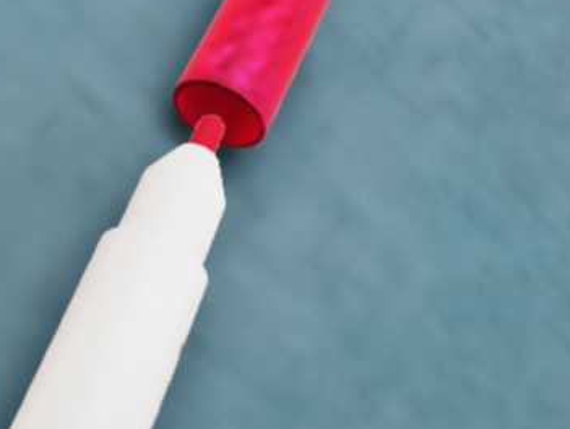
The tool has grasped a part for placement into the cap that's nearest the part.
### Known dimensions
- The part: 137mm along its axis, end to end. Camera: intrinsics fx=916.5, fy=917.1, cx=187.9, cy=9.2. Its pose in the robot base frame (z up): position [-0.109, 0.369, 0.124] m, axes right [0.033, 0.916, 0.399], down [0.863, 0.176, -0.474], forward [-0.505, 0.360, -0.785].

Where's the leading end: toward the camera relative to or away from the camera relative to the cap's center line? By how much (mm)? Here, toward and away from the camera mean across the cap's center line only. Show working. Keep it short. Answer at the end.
Leading end at (214, 119), cap at (218, 115)
Gap along the axis ≈ 5.0 mm
Pushed straight in, it lands at (227, 94)
Its miss has a component of 23.6 px toward the camera
Scale that way ≈ 3.69 px/mm
Offset = 23.6 / 3.69 = 6.4 mm
So: Toward, 6.4 mm

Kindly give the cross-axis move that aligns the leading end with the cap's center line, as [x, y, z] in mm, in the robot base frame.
[0.7, 1.3, -6.2]

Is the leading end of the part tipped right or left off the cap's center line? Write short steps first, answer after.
Leading end at (214, 119)
30 mm back along its center line: (136, 302)
If it were straight, that would be at (120, 301)
The difference has a component of 14.7 px right
At about 8.14 px/mm, that's 14.7 / 8.14 = 1.8 mm
Its rear end leans asin(1.8 / 30) = 3° that way, so its leading end points left
So: Left

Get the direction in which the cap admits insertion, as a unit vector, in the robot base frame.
[-0.88, 0.47, 0.00]

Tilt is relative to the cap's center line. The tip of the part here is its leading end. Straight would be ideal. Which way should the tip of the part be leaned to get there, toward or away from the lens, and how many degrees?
Toward the lens, 4°

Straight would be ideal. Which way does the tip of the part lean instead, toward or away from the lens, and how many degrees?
Away from the lens, 4°

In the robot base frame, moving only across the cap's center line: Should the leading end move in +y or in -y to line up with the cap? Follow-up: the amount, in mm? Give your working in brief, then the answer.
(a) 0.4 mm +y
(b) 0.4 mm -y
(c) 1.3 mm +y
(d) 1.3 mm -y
Move right ≈ 0.2 mm, along [0.47, 0.86, 0.20]
Move away from the camera ≈ 6.4 mm, along [0.09, 0.18, -0.98]
y: 0.2 × 0.86 + 6.4 × 0.18 = 1.3 mm
So: c

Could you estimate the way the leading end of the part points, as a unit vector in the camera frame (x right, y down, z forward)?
[0.34, -0.67, 0.66]

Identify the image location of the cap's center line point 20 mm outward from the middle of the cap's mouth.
(162, 223)
